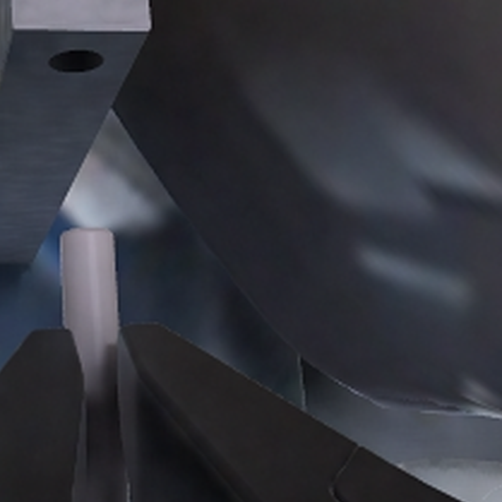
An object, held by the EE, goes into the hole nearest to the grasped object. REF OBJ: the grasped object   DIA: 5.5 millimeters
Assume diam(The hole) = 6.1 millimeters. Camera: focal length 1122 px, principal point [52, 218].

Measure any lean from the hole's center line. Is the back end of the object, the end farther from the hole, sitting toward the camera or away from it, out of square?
Away from it
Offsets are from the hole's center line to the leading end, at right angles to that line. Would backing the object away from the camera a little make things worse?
No
